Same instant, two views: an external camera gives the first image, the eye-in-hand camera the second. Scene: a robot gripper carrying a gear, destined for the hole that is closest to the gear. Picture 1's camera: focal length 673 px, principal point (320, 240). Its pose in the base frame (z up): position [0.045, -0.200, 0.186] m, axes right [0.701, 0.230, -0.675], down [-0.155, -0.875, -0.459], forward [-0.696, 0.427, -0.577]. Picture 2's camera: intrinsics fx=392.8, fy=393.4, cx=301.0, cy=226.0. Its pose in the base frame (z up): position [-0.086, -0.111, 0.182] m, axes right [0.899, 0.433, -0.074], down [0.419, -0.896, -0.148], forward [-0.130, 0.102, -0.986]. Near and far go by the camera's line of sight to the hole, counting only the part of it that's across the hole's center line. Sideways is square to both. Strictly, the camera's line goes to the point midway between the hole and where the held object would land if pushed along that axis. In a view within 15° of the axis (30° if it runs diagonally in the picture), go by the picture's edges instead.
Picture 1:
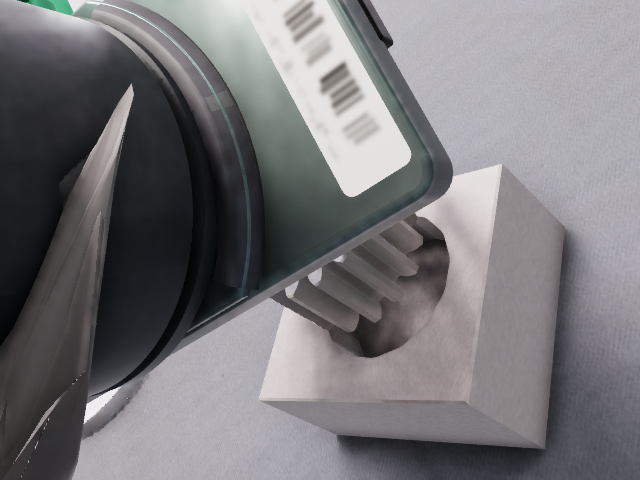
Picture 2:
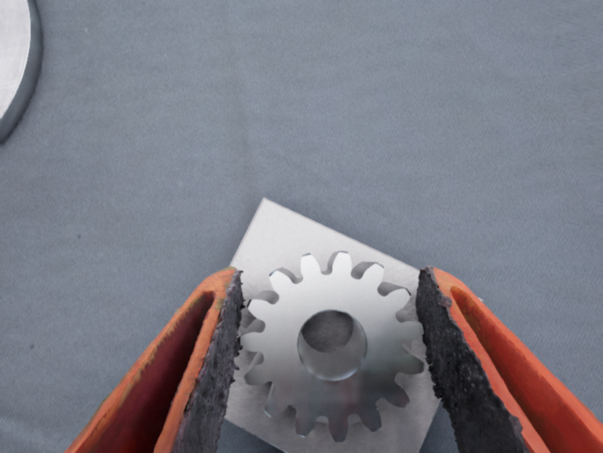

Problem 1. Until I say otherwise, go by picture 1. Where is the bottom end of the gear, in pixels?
(359, 262)
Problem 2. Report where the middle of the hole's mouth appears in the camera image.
(383, 283)
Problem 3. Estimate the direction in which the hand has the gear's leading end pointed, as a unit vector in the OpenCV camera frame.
[0.63, 0.44, 0.65]
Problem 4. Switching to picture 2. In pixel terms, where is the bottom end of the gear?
(326, 325)
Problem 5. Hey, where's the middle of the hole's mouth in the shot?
(337, 347)
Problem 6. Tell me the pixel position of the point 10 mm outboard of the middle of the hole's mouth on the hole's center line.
(338, 353)
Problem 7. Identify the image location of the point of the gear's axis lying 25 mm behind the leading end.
(332, 344)
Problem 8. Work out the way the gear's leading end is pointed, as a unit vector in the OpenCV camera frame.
[0.02, 0.08, 1.00]
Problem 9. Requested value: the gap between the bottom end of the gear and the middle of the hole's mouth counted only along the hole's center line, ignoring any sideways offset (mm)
5.4 mm
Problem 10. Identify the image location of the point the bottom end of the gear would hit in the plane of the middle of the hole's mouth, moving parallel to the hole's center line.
(327, 323)
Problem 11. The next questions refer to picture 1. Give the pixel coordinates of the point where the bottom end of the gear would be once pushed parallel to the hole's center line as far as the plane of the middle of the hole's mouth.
(371, 270)
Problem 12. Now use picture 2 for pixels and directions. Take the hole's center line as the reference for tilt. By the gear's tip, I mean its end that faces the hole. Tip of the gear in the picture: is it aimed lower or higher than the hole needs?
higher
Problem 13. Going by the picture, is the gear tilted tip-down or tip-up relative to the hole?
tip-up
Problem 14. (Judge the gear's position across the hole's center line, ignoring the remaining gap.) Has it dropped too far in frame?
No
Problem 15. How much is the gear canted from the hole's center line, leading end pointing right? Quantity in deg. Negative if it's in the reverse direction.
-3
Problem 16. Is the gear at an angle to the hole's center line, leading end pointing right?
No
